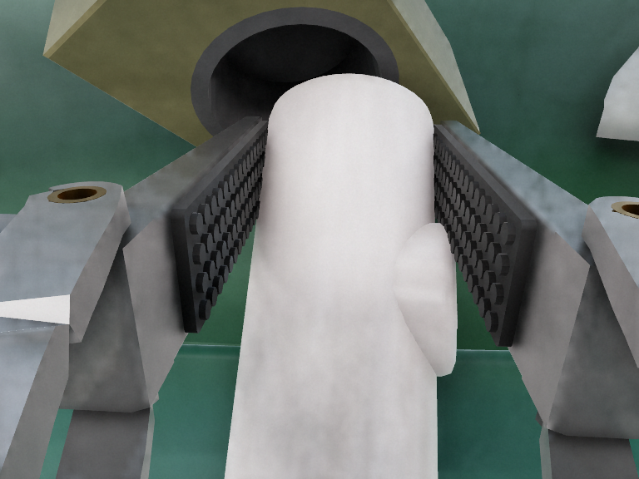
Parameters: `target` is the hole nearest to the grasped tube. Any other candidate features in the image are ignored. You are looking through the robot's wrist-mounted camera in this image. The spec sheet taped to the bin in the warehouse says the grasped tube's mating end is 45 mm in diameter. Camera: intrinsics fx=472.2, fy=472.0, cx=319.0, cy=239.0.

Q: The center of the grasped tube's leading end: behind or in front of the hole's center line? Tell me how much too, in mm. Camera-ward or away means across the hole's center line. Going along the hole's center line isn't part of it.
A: 7.4 mm behind
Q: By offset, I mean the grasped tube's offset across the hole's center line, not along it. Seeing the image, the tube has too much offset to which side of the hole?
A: The right
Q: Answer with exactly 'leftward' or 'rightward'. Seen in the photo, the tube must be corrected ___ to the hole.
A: leftward
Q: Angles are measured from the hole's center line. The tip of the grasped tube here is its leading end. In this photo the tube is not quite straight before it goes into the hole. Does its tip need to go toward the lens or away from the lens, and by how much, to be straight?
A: Away from the lens, 7°
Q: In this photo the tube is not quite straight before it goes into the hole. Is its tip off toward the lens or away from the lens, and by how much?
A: Toward the lens, 7°
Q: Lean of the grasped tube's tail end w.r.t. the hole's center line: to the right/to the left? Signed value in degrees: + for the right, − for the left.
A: -11
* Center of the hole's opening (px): [296, 99]
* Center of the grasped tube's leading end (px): [350, 121]
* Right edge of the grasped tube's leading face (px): [430, 121]
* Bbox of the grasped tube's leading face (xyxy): [273, 69, 429, 160]
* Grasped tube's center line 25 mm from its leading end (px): [345, 203]
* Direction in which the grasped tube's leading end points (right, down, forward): [0.07, -0.94, 0.33]
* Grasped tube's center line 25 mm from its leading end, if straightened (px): [364, 196]
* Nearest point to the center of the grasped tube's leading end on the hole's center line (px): [298, 111]
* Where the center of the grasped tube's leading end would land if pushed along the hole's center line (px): [348, 109]
